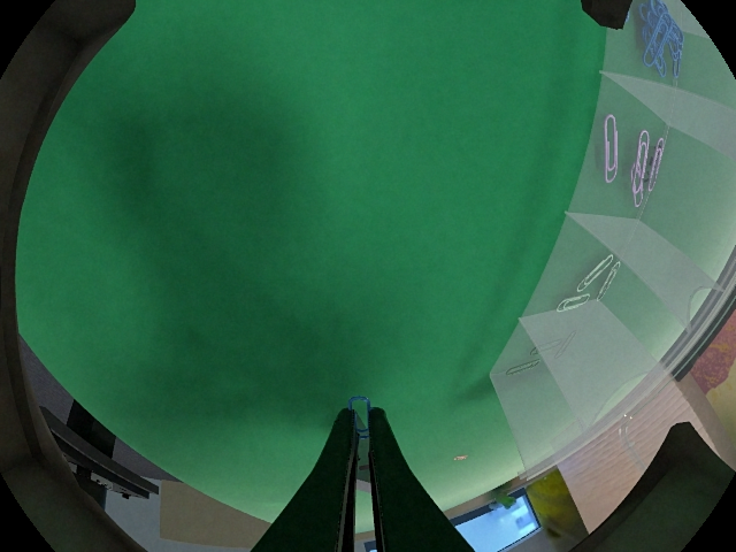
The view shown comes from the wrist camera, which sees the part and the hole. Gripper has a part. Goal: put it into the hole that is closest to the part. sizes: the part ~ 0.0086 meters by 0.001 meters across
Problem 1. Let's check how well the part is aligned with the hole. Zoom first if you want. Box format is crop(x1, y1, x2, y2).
crop(300, 390, 420, 510)
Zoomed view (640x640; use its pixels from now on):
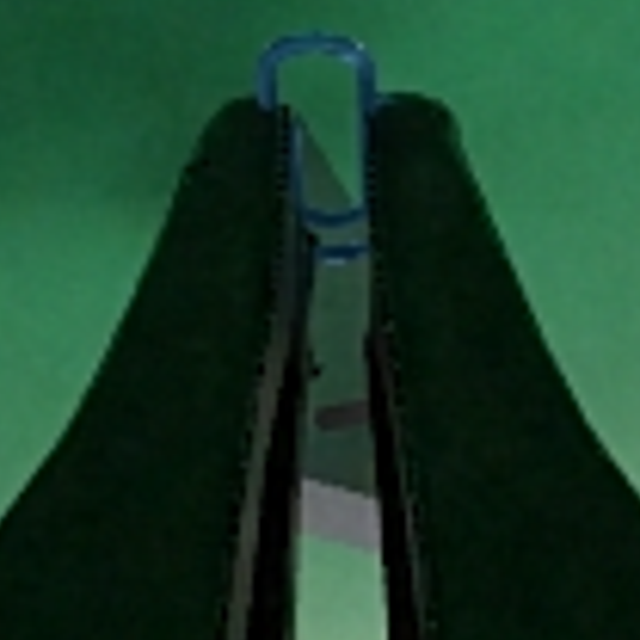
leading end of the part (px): (334, 257)
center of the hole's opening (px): (370, 410)
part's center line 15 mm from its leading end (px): (329, 152)
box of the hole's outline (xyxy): [314, 389, 425, 430]
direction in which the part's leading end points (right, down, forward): [0.01, 0.87, 0.49]
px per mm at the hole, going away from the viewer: 10.4
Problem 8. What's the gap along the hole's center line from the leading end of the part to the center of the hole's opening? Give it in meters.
Hard to tell from nearly end-on: roughly 0.0260 to 0.0410 m. A look from the side would help.
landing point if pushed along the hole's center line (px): (334, 360)
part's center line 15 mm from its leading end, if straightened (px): (335, 181)
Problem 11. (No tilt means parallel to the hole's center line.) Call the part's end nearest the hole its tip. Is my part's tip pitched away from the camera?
No.
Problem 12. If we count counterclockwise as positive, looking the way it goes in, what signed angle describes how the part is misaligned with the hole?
-12°
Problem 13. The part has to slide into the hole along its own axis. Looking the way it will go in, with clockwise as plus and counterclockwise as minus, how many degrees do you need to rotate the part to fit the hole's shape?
-12°
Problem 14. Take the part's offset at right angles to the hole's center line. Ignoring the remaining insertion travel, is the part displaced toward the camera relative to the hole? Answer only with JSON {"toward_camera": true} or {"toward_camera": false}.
{"toward_camera": false}
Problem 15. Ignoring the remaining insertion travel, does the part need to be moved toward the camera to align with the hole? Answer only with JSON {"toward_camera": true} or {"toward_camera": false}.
{"toward_camera": true}
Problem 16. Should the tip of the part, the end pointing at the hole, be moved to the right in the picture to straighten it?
No
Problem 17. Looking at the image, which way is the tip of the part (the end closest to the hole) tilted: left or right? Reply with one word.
right
